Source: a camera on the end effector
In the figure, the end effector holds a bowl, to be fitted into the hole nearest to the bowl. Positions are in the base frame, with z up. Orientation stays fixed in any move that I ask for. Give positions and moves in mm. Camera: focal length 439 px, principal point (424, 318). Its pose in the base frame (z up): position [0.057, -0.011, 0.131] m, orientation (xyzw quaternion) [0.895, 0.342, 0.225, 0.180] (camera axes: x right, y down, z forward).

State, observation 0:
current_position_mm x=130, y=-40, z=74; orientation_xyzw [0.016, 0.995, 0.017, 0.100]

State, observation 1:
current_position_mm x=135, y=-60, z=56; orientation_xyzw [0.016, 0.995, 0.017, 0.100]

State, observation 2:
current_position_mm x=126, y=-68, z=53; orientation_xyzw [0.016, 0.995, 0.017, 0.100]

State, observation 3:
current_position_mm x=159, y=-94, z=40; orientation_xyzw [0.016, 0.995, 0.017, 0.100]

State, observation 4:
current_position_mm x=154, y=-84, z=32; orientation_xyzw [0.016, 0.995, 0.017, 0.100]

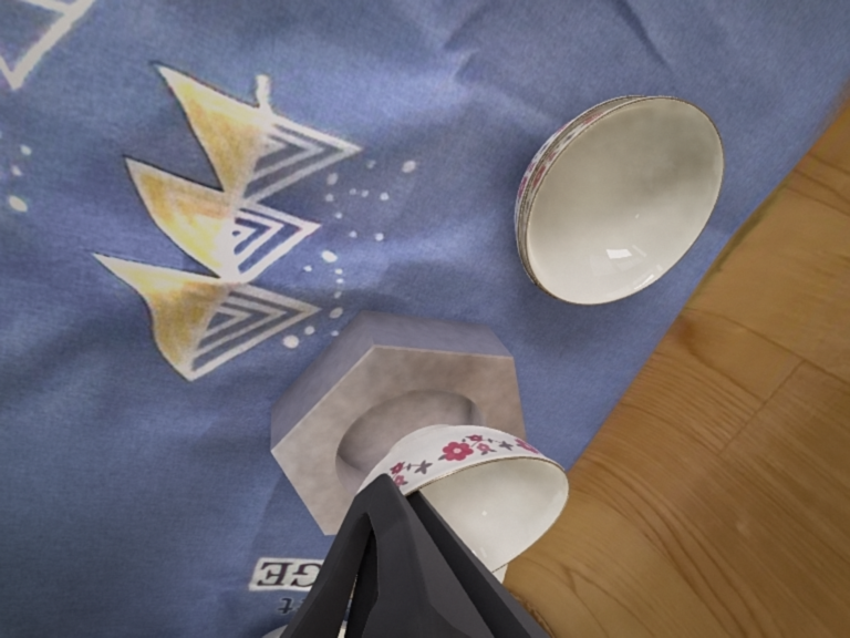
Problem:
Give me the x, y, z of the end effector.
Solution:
x=154, y=-84, z=32
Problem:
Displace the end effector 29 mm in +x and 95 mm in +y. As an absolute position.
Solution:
x=183, y=11, z=32
